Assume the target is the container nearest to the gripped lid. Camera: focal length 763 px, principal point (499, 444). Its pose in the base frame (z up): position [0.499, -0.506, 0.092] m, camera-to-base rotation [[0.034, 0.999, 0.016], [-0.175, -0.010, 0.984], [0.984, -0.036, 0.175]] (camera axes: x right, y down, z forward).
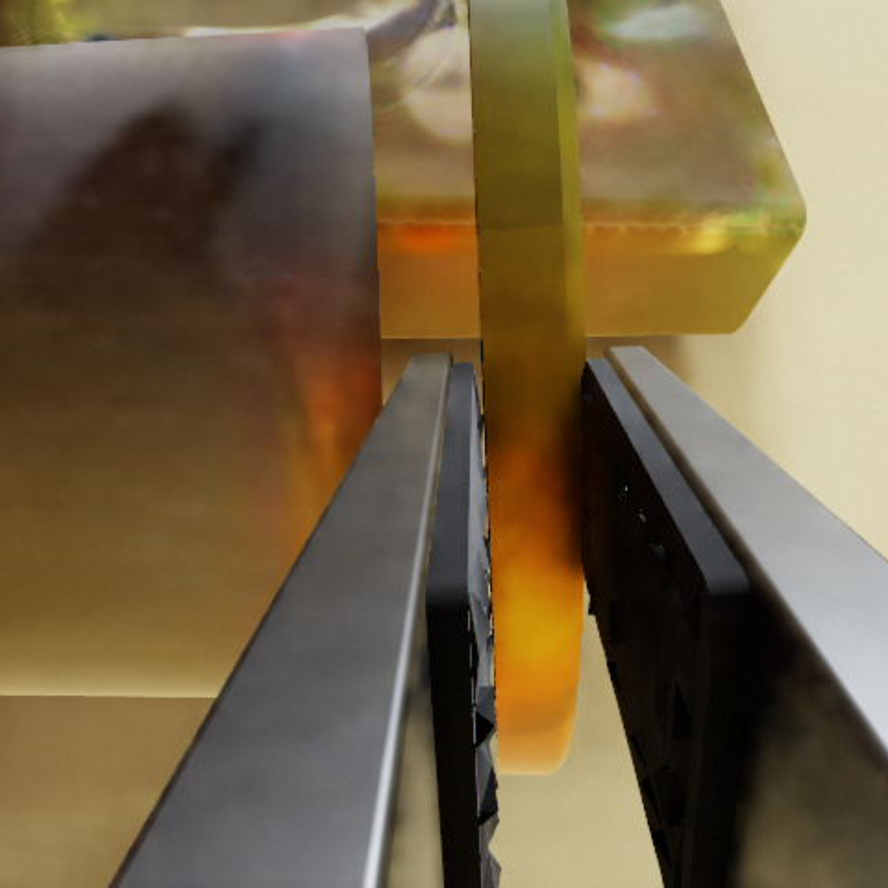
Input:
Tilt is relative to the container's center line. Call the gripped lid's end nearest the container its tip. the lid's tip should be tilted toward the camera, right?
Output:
yes
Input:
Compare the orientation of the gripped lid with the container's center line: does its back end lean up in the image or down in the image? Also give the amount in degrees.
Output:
1° up
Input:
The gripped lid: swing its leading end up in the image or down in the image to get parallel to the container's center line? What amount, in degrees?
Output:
1° up
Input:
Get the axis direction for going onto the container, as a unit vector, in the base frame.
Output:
[0.00, 0.00, -1.00]
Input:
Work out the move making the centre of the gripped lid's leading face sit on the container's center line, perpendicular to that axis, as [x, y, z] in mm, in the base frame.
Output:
[-1.4, 26.3, 0.0]
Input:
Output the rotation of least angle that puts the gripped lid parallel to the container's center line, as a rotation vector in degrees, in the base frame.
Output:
[-9, 0, 0]
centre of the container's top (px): (374, 398)
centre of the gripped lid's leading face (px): (483, 396)
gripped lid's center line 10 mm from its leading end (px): (540, 394)
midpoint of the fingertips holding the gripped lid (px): (530, 469)
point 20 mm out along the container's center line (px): (470, 396)
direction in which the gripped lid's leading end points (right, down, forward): [-1.00, 0.04, -0.02]
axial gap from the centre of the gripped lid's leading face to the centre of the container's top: 18.6 mm
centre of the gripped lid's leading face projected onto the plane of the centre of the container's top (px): (376, 399)
